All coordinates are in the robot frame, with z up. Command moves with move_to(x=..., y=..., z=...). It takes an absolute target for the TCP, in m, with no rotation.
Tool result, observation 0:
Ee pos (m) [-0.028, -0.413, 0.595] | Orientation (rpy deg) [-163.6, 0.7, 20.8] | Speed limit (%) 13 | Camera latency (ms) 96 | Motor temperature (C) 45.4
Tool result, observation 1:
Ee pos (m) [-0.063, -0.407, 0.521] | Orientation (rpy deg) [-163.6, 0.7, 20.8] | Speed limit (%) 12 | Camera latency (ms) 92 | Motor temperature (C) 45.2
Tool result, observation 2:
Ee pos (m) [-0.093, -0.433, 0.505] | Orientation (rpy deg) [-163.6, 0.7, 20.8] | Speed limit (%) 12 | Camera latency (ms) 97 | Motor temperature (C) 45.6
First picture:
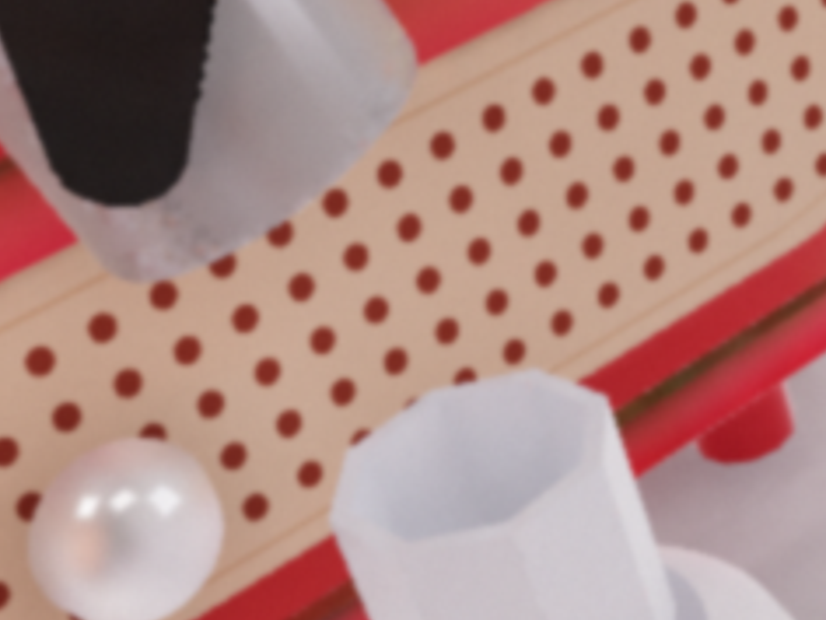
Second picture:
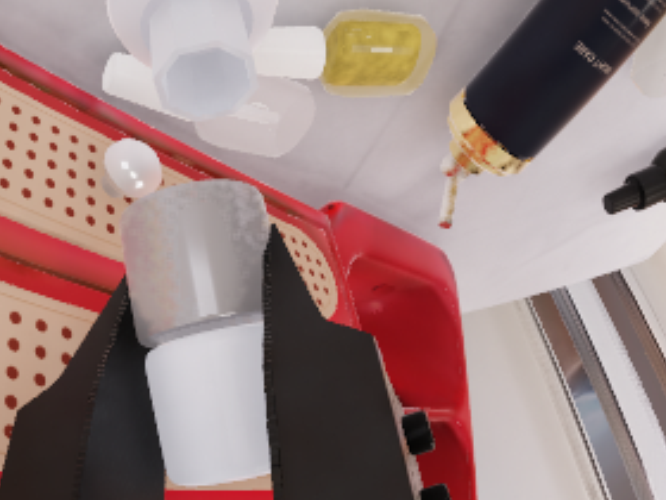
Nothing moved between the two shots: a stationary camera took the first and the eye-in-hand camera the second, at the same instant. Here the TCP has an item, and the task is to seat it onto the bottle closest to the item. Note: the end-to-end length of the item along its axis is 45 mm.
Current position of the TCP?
[-0.093, -0.433, 0.505]
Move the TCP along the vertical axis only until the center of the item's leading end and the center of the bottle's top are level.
move_to(x=-0.093, y=-0.433, z=0.484)
